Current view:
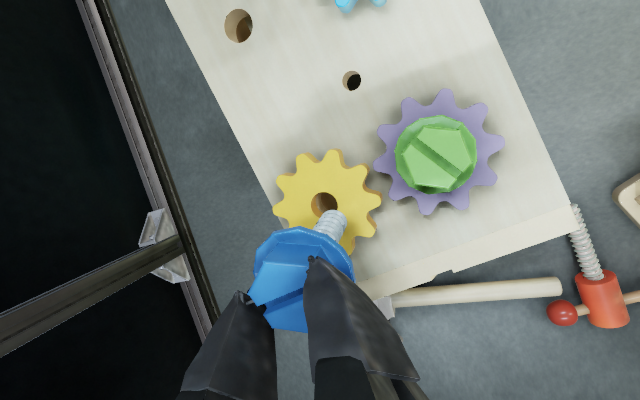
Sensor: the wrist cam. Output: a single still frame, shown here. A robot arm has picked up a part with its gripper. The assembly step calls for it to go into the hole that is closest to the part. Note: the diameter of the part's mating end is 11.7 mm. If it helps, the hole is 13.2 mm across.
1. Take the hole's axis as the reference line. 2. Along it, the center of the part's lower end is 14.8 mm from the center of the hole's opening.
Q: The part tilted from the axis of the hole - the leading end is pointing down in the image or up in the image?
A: Up
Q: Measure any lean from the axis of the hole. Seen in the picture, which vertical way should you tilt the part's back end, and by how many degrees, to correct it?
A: Up, 8.0°
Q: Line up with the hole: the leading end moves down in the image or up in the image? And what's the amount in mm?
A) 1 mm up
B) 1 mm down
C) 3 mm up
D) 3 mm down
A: C
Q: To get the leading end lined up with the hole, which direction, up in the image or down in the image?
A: Up
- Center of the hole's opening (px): (324, 205)
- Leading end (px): (335, 220)
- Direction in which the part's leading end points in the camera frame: [0.26, -0.34, 0.90]
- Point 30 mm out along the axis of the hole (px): (305, 222)
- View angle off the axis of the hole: 19.7 degrees
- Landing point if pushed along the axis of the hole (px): (342, 212)
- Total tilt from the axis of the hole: 8.0 degrees
